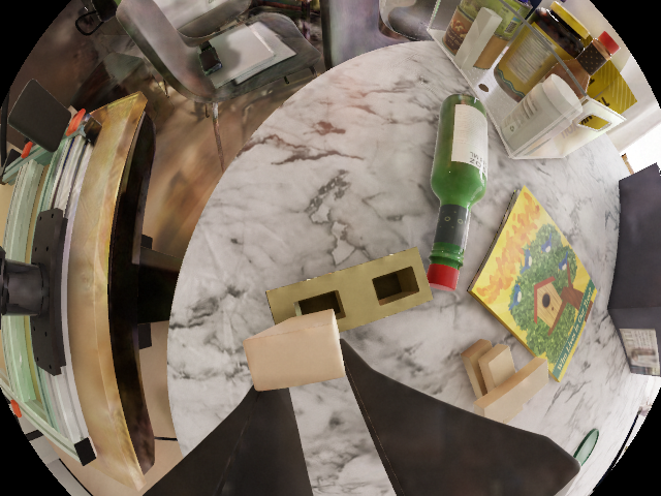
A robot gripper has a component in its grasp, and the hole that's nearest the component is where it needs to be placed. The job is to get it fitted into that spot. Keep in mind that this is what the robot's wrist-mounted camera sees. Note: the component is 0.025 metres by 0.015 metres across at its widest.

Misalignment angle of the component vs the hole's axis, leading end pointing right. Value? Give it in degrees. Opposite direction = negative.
3
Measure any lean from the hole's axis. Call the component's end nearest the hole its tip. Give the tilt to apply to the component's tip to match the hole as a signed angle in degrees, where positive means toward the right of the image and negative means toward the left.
-3°
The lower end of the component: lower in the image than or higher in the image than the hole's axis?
Lower
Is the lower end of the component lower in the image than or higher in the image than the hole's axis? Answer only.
Lower
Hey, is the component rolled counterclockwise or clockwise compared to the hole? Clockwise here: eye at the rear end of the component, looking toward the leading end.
Clockwise
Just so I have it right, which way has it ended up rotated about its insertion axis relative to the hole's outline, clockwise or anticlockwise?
Clockwise
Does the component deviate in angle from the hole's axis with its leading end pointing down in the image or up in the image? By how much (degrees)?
1° down
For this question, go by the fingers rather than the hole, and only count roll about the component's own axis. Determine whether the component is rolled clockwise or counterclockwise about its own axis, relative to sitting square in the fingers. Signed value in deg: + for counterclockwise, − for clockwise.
-6
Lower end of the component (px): [314, 326]
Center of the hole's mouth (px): [319, 310]
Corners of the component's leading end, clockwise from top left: [289, 317], [333, 308], [339, 334], [295, 343]
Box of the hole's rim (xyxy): [292, 289, 346, 330]
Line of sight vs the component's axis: 8°
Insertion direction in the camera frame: [-0.05, 0.17, 0.98]
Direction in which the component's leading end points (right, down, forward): [0.01, 0.19, 0.98]
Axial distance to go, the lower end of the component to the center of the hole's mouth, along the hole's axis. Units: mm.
Unclear when looking along the axis: probably 1 to 16 mm. A side view would help.
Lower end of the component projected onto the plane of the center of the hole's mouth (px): [314, 325]
